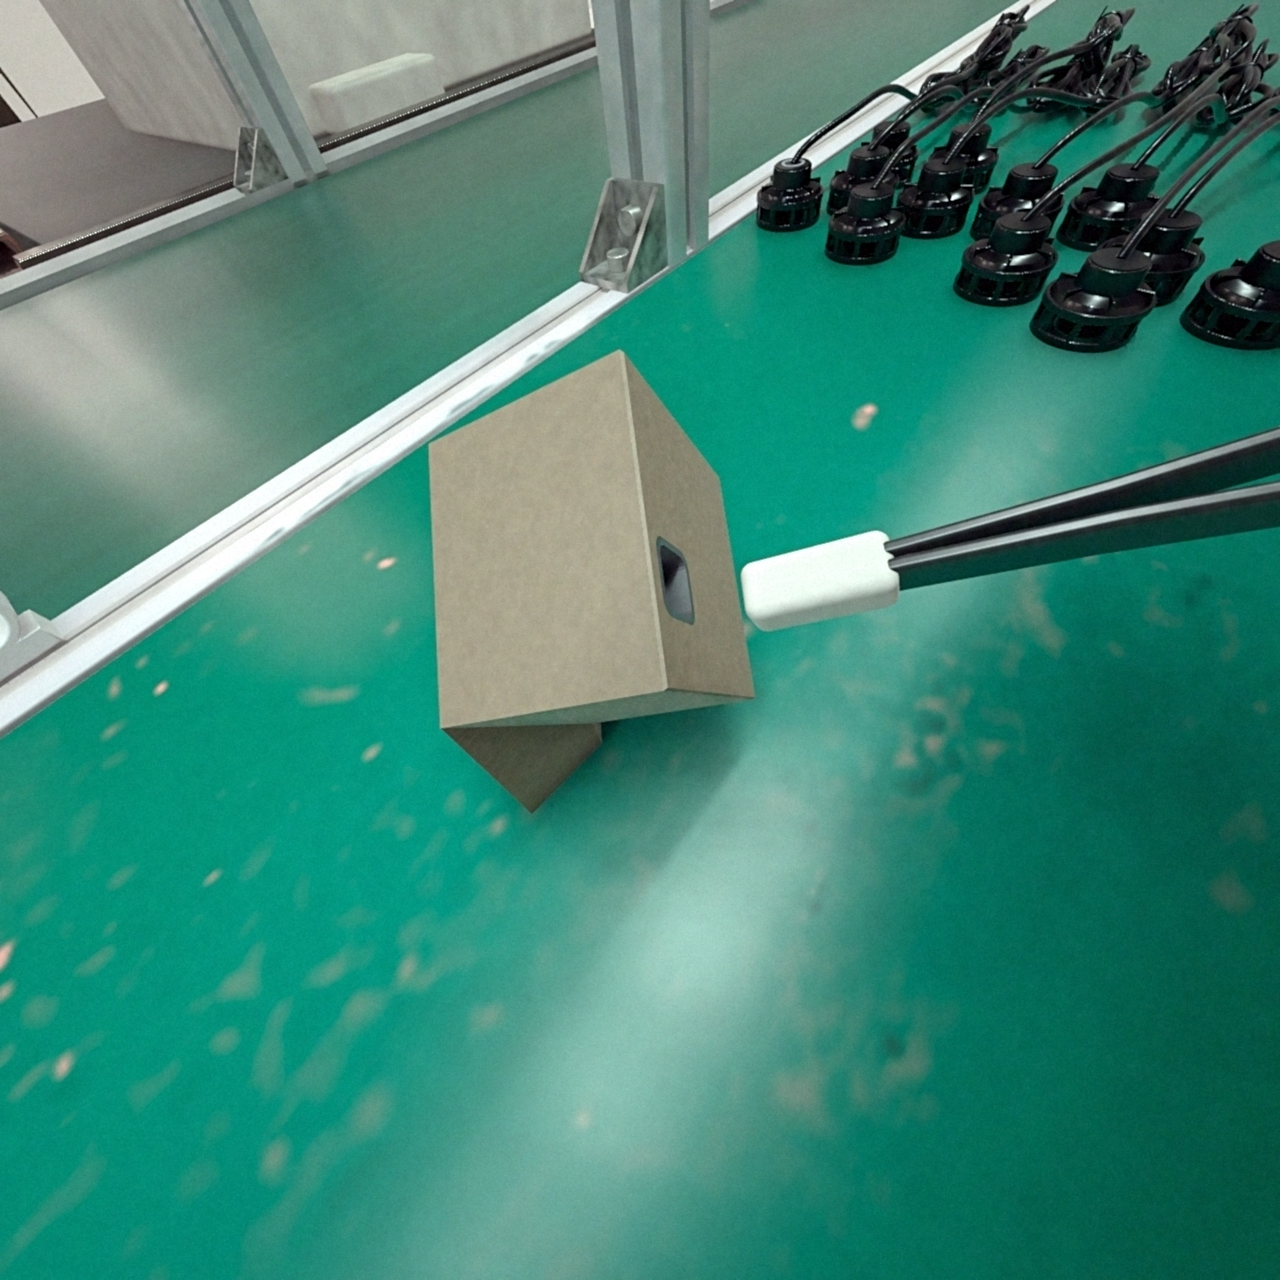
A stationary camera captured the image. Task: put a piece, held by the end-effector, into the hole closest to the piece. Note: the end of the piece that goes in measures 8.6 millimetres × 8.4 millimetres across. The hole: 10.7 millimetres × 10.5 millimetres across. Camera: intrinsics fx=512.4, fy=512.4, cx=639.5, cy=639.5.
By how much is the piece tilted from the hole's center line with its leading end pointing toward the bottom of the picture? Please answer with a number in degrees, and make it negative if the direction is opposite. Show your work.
Leading end at (748, 600)
50 mm back along its center line: (1225, 491)
If it were straight, that would be at (1229, 488)
The difference has a component of 1.7 px toward the bottom of the picture
At about 9.81 px/mm, that's 1.7 / 9.81 = 0.2 mm
Its rear end leans asin(0.2 / 50) = 0° that way
Final answer: 0
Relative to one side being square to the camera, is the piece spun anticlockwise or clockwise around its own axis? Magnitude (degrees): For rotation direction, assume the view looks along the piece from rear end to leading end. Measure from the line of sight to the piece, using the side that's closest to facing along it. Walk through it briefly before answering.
Across its leading end, its midline runs from (744, 573) to (752, 627)
Square to the camera, that would run from (742, 571) to (754, 628)
So it's rolled about 22° clockwise
Final answer: clockwise, 22 degrees
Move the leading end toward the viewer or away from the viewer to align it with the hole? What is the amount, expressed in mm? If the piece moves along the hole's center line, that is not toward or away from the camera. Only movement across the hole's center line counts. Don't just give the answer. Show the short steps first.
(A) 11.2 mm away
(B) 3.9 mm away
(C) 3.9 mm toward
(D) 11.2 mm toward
Leading end at (748, 600), hole at (676, 582)
Gap along the axis ≈ 11.2 mm
Pushed straight in, it lands at (676, 617)
Its miss has a component of 8.5 px toward the viewer
Scale that way ≈ 2.19 px/mm
Offset = 8.5 / 2.19 = 3.9 mm
Final answer: B
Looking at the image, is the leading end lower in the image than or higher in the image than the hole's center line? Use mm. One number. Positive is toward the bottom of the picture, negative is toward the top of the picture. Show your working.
Leading end at (748, 600), hole at (676, 582)
Gap along the axis ≈ 11.2 mm
Pushed straight in, it lands at (676, 617)
Its miss has a component of 33.9 px toward the bottom of the picture
Scale that way ≈ 6.48 px/mm
Offset = 33.9 / 6.48 = 5.2 mm
Final answer: 5.2
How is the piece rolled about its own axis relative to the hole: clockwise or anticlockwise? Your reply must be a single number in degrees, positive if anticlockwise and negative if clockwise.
-8
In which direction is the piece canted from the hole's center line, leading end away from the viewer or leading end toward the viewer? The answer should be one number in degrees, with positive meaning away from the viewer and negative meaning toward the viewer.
-1
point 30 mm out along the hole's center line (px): (883, 527)
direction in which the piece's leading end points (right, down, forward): [-0.89, 0.19, 0.41]
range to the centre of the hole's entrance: 8.2 cm
